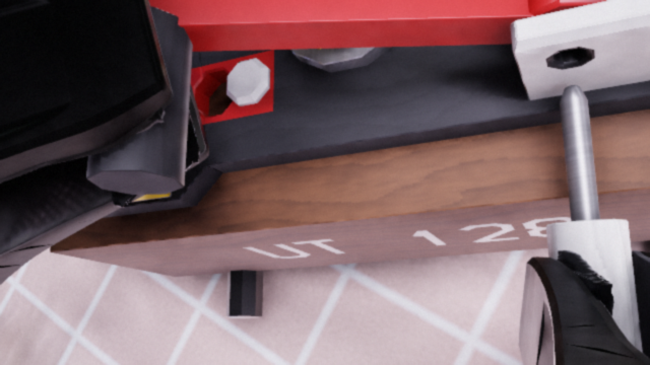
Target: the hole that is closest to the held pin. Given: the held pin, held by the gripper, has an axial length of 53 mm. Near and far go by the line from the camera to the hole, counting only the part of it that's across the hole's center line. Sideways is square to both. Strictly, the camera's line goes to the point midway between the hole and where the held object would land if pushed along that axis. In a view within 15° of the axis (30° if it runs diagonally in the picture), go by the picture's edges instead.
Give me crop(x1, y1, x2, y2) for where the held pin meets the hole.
crop(410, 10, 650, 250)
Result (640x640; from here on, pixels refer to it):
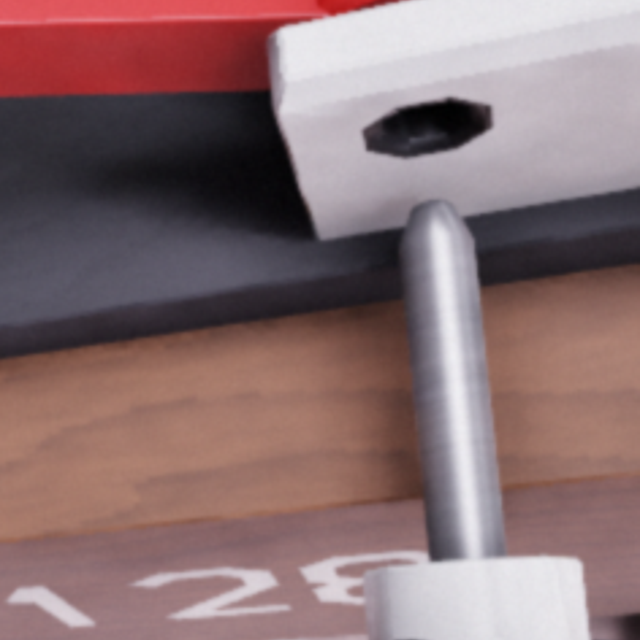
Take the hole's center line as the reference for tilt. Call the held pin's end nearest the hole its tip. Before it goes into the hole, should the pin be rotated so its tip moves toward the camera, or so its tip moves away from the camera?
It should be rotated so its tip moves away from the camera.
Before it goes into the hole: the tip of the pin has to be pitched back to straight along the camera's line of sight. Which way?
Away from the lens
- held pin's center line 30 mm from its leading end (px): (474, 621)
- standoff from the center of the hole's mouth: 1.2 mm
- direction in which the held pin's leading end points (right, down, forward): [-0.04, -0.99, 0.15]
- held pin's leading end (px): (431, 203)
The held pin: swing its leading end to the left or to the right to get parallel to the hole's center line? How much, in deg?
left, 1°
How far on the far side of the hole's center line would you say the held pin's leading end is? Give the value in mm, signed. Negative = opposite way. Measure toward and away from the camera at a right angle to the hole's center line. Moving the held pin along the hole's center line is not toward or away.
9.9
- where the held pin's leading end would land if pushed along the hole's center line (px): (429, 188)
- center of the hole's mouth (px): (426, 128)
